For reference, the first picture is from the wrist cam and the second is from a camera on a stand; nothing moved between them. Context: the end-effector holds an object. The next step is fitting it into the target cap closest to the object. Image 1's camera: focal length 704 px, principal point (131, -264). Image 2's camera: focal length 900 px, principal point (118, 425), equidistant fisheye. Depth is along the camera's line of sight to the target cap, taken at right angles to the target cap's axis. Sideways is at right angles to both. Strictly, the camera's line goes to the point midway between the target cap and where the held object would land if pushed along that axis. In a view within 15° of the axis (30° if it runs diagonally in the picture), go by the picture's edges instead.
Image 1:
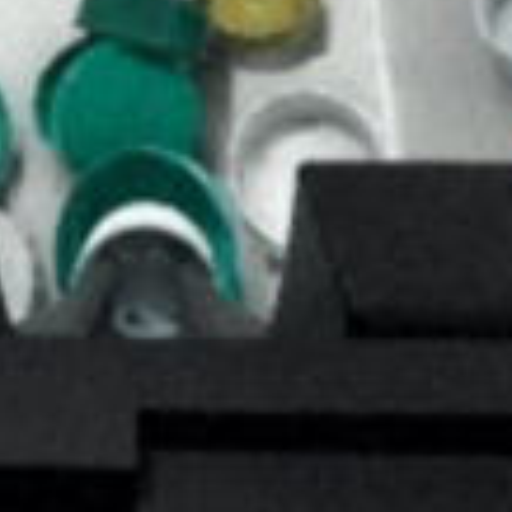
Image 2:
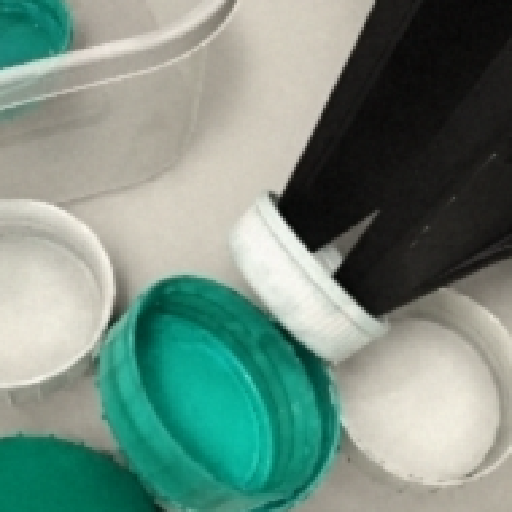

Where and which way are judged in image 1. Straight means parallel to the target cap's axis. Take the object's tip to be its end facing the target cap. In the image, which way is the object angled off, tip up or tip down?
Tip up
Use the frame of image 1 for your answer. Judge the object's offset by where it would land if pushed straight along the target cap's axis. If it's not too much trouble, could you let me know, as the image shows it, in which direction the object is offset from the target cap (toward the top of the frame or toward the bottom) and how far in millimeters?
Toward the top of the frame, 2 mm
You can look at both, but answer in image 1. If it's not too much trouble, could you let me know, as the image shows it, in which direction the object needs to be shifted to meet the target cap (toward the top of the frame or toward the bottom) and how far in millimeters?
Toward the bottom of the frame, 2 mm
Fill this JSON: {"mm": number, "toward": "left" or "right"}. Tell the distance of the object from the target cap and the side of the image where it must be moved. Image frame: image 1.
{"mm": 6, "toward": "left"}
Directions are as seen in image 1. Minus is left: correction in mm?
-6 mm
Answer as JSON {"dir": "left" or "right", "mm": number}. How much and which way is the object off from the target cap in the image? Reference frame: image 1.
{"dir": "right", "mm": 6}
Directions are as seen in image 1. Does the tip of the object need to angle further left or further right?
Further right
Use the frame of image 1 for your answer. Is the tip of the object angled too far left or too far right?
Too far left
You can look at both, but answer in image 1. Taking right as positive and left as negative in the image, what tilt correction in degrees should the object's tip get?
13°
